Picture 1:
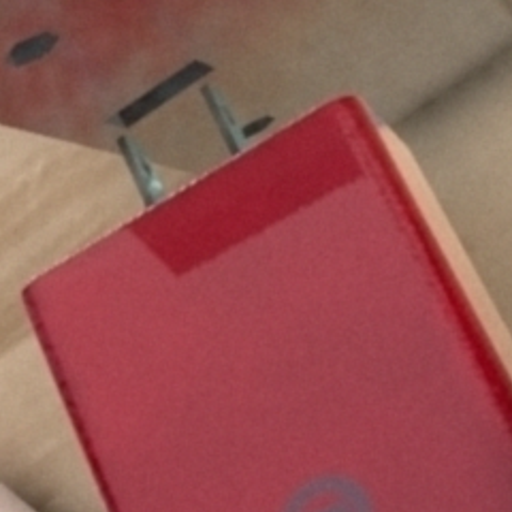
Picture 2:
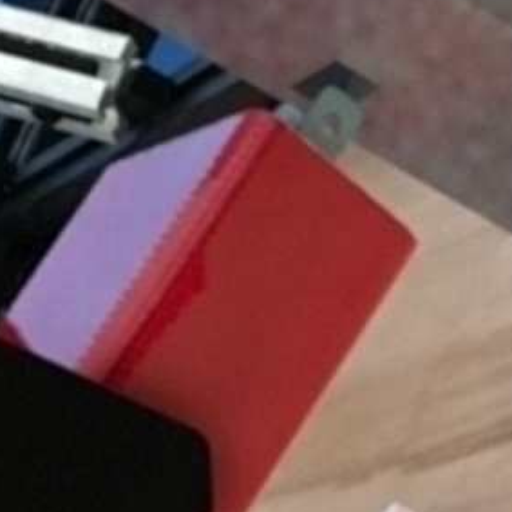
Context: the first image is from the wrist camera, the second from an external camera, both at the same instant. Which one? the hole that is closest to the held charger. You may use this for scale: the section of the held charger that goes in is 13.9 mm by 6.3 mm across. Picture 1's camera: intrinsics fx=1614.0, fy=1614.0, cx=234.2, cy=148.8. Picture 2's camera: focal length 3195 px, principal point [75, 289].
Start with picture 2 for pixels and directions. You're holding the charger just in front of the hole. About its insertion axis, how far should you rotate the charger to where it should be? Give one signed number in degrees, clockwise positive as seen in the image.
-4°
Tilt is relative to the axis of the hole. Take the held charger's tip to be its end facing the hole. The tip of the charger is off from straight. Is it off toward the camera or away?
away
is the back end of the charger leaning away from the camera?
no
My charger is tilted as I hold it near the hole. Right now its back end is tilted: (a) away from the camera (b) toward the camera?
b
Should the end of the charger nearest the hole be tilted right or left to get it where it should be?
left
